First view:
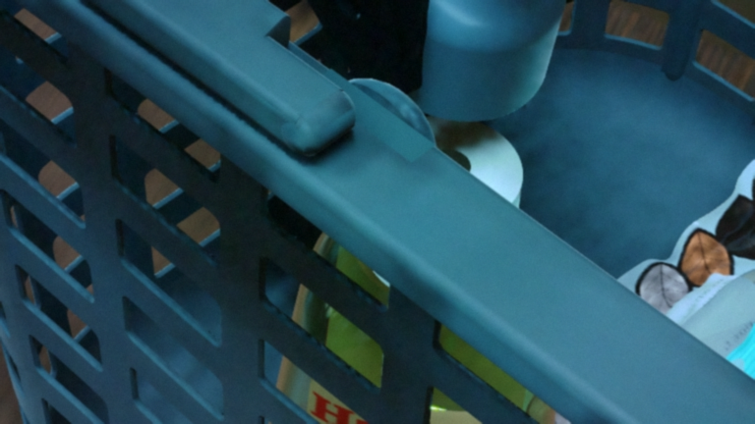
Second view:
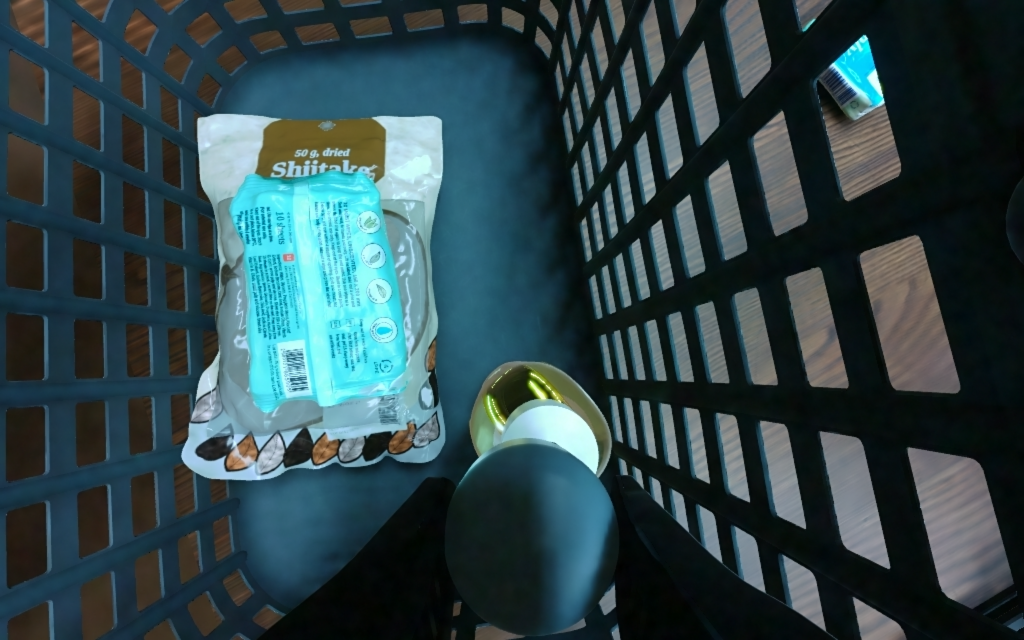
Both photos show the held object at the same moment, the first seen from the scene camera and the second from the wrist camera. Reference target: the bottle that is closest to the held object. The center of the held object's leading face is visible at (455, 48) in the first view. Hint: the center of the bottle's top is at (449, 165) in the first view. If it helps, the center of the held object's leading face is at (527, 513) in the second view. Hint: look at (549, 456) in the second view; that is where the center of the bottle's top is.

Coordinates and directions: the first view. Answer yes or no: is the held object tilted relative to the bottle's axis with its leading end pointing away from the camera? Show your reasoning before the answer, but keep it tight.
If it were straight, the held object would be seen about 46° from end-on
It's seen about 41° from end-on
Its back end leans 46 - 41 = 5° toward the camera, so its leading end points away from the camera
Final answer: Yes

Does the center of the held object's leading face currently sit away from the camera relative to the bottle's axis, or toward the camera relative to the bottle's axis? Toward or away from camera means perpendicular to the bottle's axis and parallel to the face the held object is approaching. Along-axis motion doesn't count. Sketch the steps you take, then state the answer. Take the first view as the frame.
Leading end at (455, 48), bottle at (449, 165)
Gap along the axis ≈ 19.1 mm
Pushed straight on, it lands at (445, 121)
Its miss has a component of 43.1 px away from the camera
Scale that way ≈ 3.86 px/mm
Offset = 43.1 / 3.86 = 11.2 mm
Final answer: Away

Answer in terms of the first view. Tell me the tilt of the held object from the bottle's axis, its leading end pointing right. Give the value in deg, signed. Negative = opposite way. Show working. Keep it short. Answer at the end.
Leading end at (455, 48)
10 mm back along its center line: (465, 13)
If it were straight, that would be at (461, 9)
The difference has a component of 4.5 px right
At about 5.57 px/mm, that's 4.5 / 5.57 = 0.8 mm
Its back end leans asin(0.8 / 10) = 5° that way, so its leading end points left
Final answer: -5
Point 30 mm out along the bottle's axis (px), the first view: (466, 50)
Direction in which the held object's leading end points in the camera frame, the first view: [-0.15, 0.58, 0.80]
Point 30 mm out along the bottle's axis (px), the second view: (560, 484)
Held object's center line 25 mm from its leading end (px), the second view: (532, 542)
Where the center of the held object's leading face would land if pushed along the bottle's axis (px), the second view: (525, 490)

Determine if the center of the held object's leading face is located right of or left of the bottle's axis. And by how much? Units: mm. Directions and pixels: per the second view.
Left, 6.6 mm

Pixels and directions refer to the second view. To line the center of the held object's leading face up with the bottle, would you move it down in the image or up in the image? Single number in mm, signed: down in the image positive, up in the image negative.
-9.2

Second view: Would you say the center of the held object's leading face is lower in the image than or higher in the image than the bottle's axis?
Lower
